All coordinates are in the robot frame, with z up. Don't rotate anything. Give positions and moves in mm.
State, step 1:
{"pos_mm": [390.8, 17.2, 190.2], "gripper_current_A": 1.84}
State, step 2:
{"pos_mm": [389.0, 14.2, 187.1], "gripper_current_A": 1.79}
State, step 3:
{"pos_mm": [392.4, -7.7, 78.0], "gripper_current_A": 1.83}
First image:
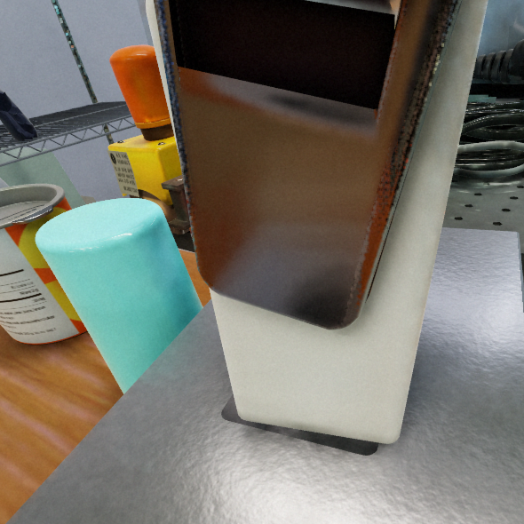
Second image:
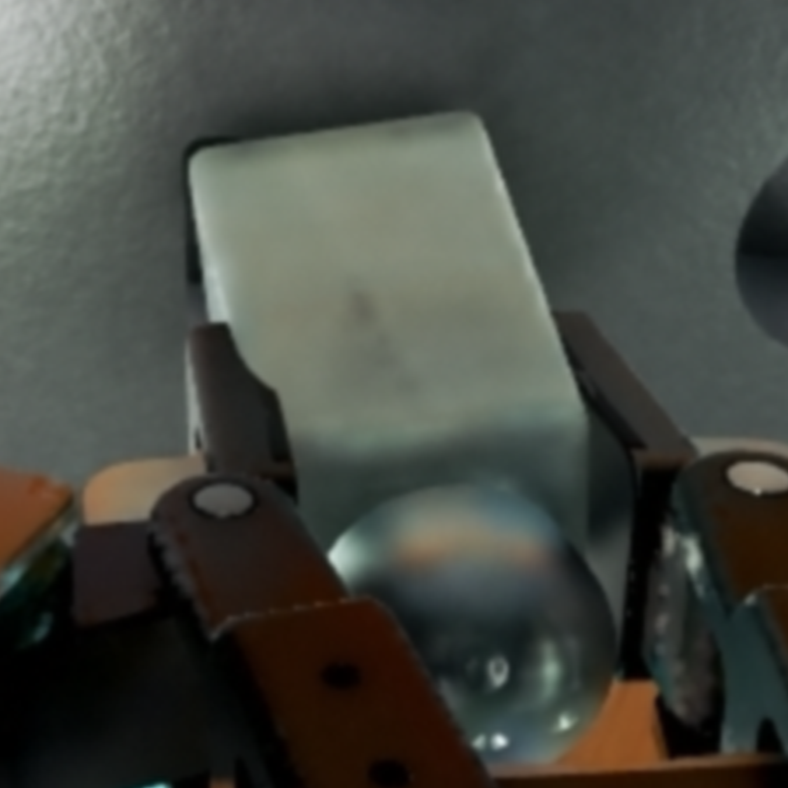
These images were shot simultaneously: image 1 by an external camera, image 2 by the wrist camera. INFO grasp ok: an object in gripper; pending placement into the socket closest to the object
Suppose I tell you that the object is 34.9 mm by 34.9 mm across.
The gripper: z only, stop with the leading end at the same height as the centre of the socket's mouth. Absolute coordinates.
[392.4, -7.7, 75.3]
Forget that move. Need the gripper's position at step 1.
[390.8, 17.2, 190.2]
